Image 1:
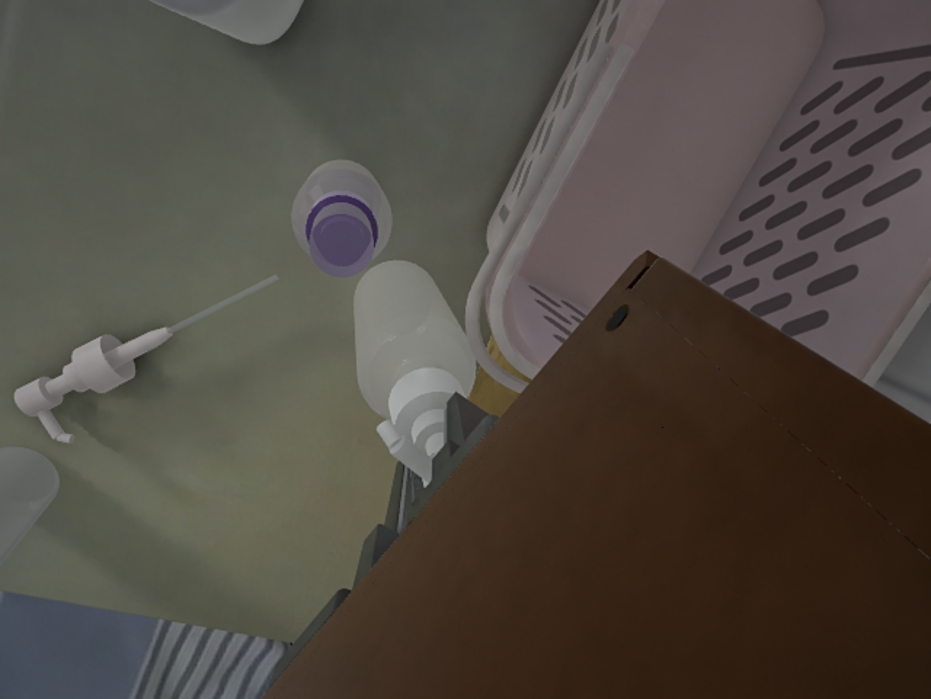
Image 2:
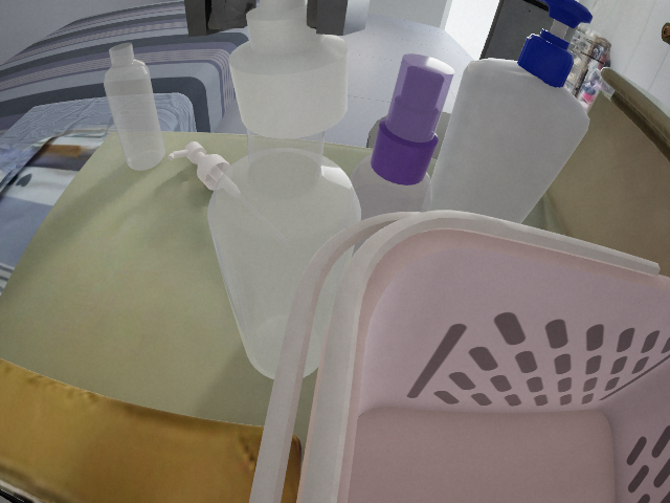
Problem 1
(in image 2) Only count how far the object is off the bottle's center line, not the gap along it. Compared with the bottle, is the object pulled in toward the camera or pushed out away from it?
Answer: Pushed out
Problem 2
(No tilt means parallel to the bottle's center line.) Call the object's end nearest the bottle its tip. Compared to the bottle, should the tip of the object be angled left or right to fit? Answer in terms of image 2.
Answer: Left.
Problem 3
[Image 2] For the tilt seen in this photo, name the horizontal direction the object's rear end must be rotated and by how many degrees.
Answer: Right, 6°
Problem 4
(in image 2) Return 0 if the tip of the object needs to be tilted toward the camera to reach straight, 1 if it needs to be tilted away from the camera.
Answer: 0
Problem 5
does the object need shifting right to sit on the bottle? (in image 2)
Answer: no
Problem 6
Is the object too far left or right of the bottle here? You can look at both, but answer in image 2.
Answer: right
